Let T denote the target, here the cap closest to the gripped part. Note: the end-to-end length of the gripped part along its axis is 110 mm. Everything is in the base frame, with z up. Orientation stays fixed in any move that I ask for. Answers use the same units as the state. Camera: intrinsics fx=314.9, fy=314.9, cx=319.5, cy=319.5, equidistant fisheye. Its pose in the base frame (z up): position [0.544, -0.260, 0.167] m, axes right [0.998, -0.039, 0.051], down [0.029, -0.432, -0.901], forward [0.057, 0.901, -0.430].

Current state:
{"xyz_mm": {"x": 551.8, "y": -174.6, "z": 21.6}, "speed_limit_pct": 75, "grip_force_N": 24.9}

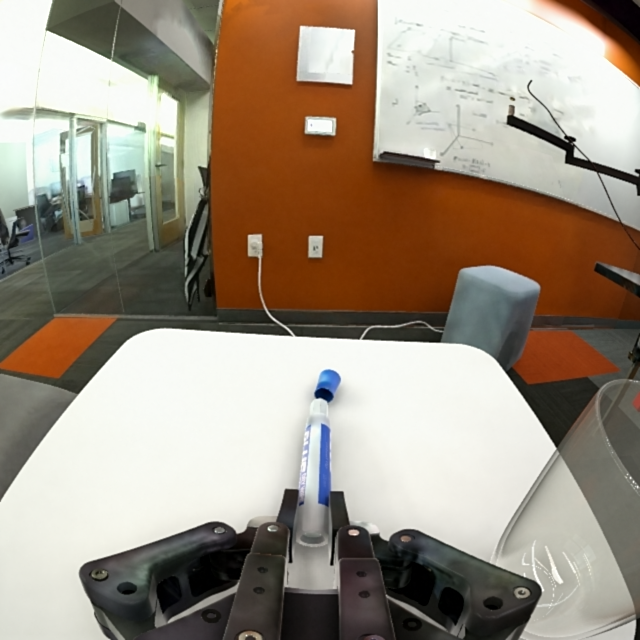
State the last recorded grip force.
24.9 N
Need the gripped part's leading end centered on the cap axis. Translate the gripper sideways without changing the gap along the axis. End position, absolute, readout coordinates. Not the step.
{"x": 551.4, "y": -174.5, "z": 17.7}
